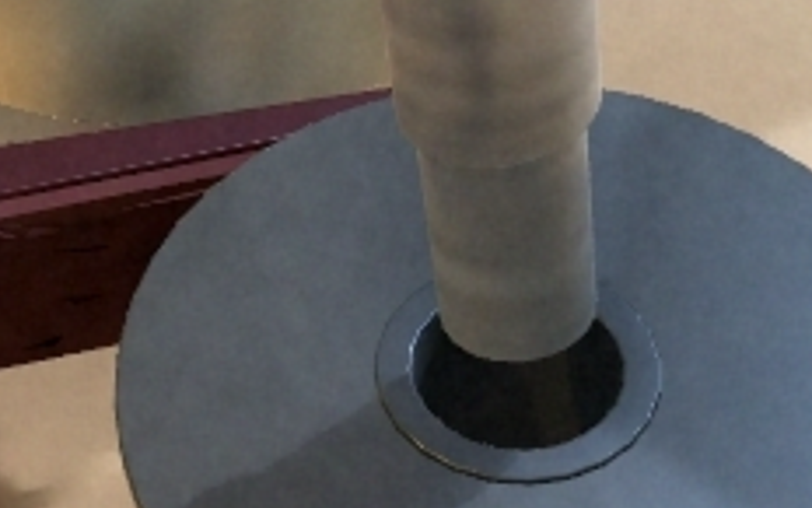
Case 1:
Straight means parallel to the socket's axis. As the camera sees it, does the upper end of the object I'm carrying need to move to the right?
Yes
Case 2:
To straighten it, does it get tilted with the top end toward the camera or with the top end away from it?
Top toward
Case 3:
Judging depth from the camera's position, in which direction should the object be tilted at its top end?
Toward the camera's position
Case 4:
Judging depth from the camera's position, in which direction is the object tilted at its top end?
Away from the camera's position
